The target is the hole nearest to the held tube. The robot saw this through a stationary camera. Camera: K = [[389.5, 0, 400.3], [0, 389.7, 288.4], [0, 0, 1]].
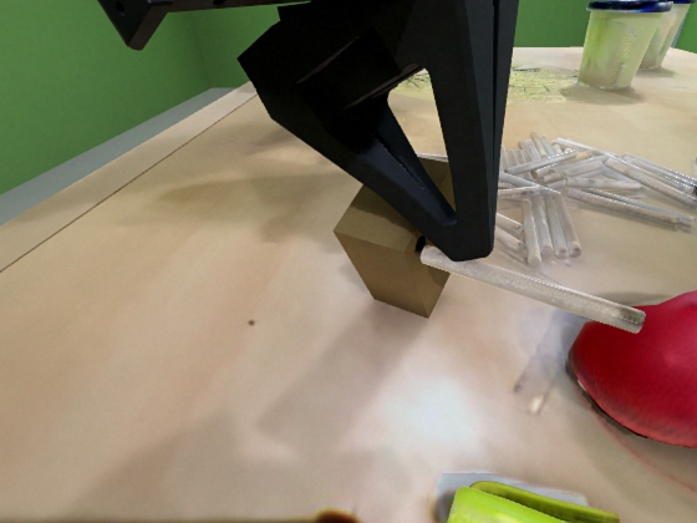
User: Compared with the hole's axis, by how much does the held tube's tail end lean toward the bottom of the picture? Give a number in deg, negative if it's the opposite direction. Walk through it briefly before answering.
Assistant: Leading end at (424, 253)
50 mm back along its center line: (564, 298)
If it were straight, that would be at (565, 295)
The difference has a component of 3.6 px toward the bottom of the picture
At about 3.18 px/mm, that's 3.6 / 3.18 = 1.1 mm
Its tail end leans asin(1.1 / 50) = 1° that way, so its leading end points toward the top of the picture
Answer: 1

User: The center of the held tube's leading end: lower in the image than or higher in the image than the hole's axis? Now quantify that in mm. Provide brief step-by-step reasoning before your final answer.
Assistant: Leading end at (424, 253), hole at (420, 246)
Gap along the axis ≈ 2.8 mm
Pushed straight in, it lands at (417, 251)
Its miss has a component of 5.9 px toward the bottom of the picture
Scale that way ≈ 2.72 px/mm
Offset = 5.9 / 2.72 = 2.2 mm
Answer: lower, 2.2 mm

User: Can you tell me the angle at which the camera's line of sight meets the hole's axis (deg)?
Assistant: 68 deg
